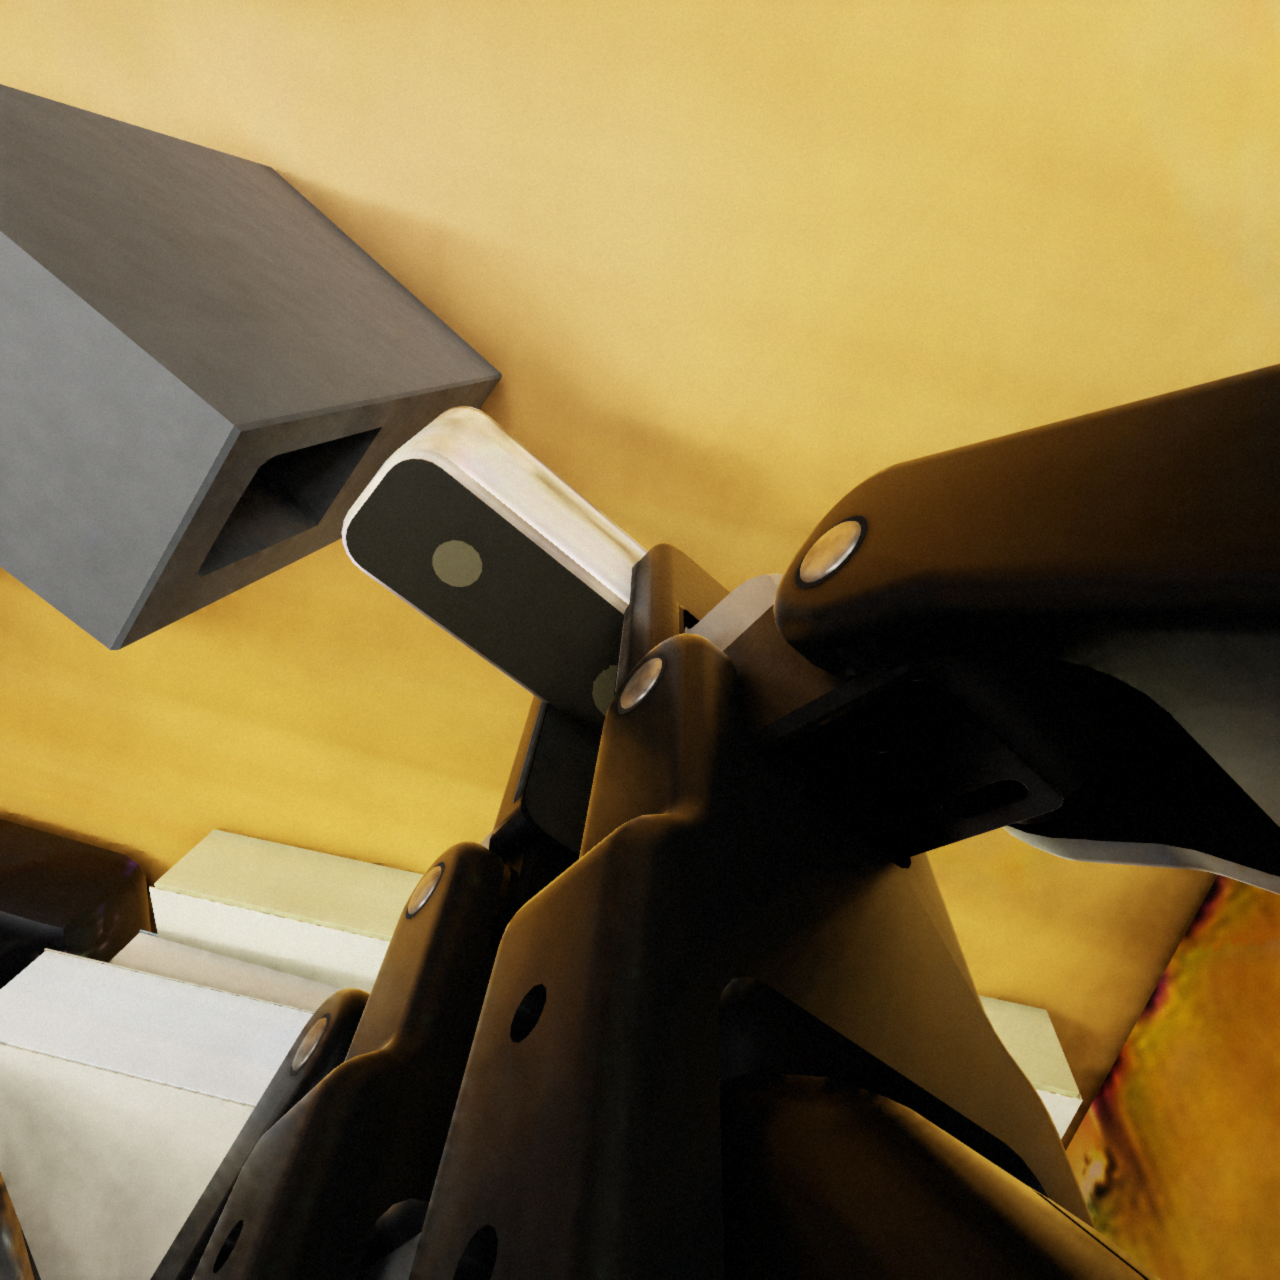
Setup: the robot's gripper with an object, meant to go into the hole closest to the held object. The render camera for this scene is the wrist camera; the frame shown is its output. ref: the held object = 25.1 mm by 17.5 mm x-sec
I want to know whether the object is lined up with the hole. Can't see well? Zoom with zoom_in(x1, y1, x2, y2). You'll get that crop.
zoom_in(80, 100, 680, 700)
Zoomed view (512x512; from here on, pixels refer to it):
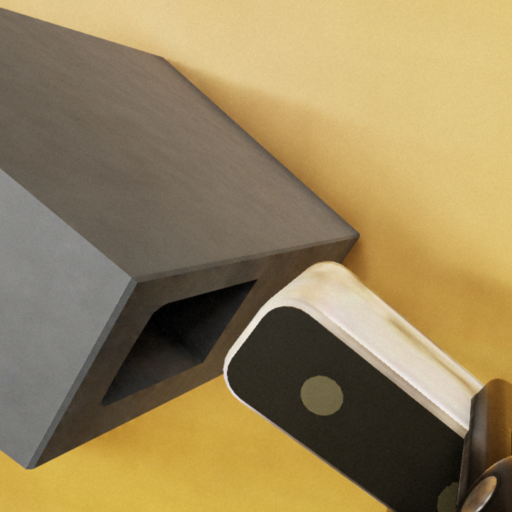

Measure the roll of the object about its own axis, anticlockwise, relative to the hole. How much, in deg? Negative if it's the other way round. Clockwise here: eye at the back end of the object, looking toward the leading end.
-3

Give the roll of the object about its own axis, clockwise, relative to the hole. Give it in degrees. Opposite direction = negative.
+3

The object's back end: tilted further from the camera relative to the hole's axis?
yes

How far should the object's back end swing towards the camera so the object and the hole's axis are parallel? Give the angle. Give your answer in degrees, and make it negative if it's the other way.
+10

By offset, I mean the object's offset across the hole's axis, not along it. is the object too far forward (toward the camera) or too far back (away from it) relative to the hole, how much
too far forward, 5.6 mm

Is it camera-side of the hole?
Yes.

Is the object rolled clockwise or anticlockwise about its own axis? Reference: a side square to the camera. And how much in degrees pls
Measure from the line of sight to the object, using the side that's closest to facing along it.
anticlockwise, 22°

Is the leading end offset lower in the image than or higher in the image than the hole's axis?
higher

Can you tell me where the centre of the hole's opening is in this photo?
[183, 339]

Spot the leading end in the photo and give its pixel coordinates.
[268, 308]

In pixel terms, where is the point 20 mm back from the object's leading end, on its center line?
[379, 396]

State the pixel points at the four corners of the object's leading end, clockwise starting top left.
[272, 288], [317, 254], [265, 323], [209, 374]

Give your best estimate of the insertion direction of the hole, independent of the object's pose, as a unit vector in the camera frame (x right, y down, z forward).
[-0.75, -0.65, -0.14]

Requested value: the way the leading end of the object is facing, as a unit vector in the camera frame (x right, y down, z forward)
[-0.74, -0.59, -0.31]

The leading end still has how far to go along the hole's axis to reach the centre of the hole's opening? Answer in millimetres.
7.5 mm

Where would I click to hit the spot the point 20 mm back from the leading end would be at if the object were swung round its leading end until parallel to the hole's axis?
[376, 400]

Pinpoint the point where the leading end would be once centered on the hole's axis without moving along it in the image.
[223, 372]

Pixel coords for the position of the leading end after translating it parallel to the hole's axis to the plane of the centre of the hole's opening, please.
[226, 272]
